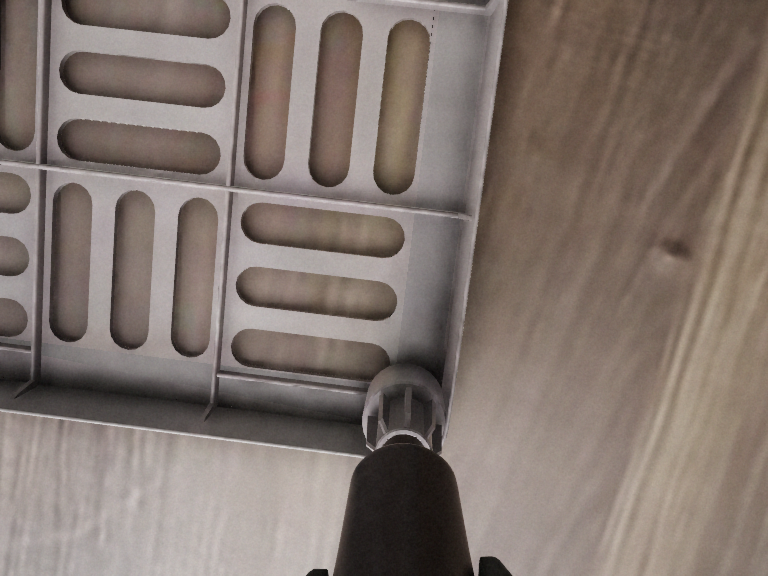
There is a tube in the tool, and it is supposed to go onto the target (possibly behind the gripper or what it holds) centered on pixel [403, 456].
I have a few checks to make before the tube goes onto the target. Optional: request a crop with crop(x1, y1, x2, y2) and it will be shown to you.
crop(270, 276, 570, 576)
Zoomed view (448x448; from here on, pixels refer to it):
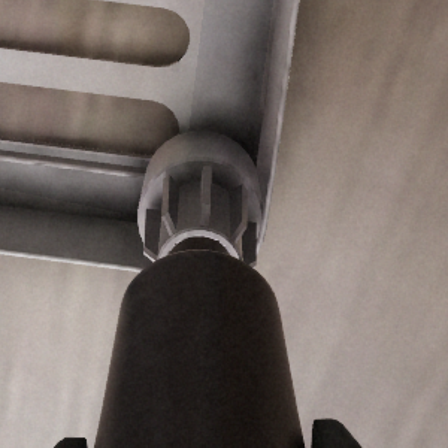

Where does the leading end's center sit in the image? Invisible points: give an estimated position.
[199, 311]

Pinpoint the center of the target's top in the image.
[198, 268]

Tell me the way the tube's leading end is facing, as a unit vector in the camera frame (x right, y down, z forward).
[0.03, -0.36, 0.93]

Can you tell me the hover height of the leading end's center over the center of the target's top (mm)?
18.8

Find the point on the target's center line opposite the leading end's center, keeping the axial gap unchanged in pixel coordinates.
[197, 325]

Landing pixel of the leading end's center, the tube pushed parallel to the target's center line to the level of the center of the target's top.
[200, 256]

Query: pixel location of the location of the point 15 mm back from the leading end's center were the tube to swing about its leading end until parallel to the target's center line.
[198, 367]

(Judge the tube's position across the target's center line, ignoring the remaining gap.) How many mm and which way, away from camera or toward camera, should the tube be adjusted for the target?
2.1 mm away from the camera.

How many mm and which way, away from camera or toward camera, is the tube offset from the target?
2.1 mm toward the camera.

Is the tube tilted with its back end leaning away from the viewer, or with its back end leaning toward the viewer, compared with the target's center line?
Away

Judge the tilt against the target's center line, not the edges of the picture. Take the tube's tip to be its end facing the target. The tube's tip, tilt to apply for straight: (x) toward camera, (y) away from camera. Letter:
y

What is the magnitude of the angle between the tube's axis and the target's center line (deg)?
12.8
